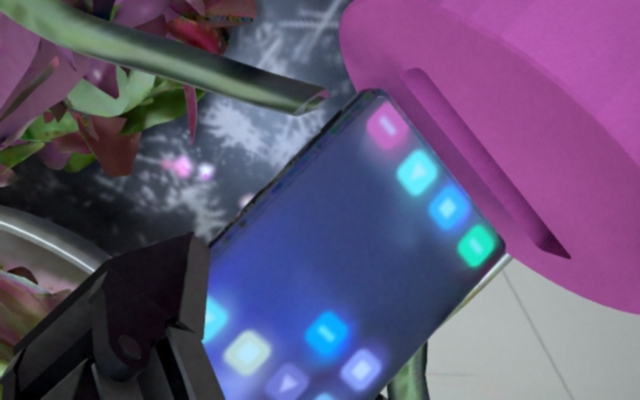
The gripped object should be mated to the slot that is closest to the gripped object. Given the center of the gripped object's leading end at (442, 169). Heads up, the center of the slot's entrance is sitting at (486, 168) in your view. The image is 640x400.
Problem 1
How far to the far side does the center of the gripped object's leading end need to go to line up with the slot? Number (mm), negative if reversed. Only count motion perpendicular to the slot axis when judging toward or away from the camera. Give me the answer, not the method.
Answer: -4.8
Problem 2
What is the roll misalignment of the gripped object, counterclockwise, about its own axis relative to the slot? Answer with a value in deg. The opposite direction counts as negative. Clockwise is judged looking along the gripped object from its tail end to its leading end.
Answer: -5
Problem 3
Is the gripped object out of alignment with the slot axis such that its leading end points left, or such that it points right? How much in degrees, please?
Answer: 1° left
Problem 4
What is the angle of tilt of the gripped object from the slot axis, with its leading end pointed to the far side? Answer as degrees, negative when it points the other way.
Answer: 1
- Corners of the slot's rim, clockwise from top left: (395, 72), (420, 66), (574, 261), (538, 249)
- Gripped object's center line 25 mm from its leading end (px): (384, 231)
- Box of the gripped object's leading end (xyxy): [367, 83, 511, 246]
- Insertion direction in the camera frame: [0.70, -0.70, 0.11]
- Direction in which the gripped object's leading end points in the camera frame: [0.69, -0.71, 0.13]
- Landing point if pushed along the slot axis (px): (459, 151)
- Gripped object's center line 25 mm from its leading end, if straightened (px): (382, 230)
